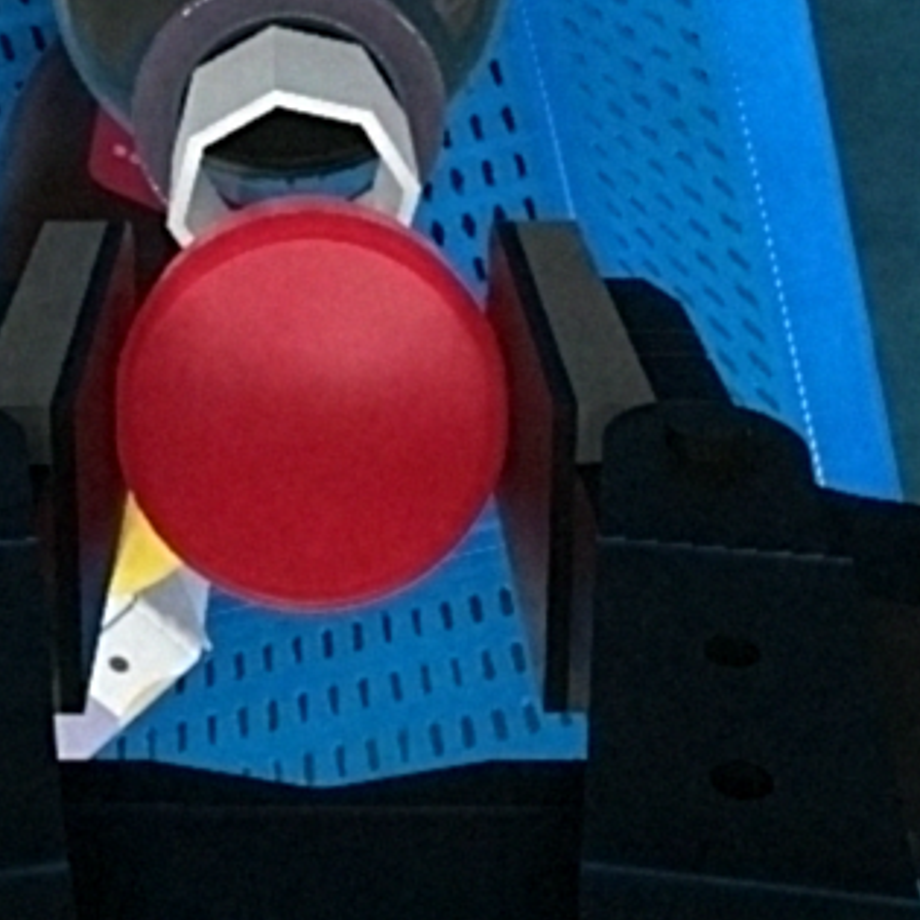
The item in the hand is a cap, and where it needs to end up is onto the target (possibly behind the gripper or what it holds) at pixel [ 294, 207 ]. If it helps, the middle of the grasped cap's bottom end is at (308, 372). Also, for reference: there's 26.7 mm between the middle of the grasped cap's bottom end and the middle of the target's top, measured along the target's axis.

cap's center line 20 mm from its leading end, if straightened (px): (317, 510)
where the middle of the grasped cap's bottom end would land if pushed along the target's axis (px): (300, 232)
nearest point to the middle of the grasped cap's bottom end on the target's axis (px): (301, 344)

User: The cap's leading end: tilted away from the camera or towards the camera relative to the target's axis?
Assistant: away

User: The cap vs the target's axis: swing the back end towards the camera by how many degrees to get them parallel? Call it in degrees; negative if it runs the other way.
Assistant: -22.0

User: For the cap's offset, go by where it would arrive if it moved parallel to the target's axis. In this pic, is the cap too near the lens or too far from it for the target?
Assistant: Too far

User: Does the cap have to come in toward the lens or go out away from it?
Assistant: in
